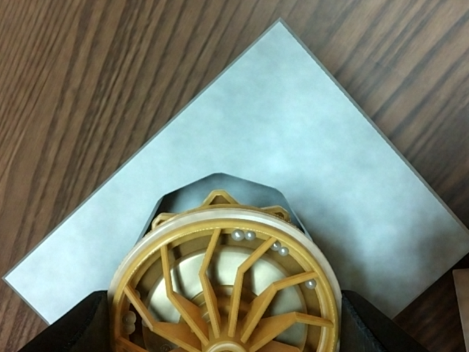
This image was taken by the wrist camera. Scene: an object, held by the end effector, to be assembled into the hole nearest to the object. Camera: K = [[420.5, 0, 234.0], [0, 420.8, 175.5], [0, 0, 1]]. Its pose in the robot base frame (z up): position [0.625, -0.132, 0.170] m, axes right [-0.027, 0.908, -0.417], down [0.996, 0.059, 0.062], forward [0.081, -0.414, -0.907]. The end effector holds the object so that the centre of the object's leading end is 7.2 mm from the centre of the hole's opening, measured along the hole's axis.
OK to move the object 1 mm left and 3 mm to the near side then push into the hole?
Not yet. Swing the object's tail end 4.2° to the near side, pivoting on its leading end. Then make that move, and guide it straight in.
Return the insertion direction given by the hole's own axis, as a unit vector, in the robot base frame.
[0.00, -0.43, -0.90]
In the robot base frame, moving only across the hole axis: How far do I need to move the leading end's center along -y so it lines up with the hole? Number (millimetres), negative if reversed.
0
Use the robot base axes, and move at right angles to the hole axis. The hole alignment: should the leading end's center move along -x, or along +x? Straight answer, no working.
-x
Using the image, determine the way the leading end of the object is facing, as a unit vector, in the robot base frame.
[-0.07, -0.43, -0.90]
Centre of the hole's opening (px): [223, 263]
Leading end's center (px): [224, 283]
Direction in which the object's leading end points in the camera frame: [-0.02, -0.15, 0.99]
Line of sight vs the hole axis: 16.5°
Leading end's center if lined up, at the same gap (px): [223, 271]
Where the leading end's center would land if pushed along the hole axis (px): [225, 274]
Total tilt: 4.2°
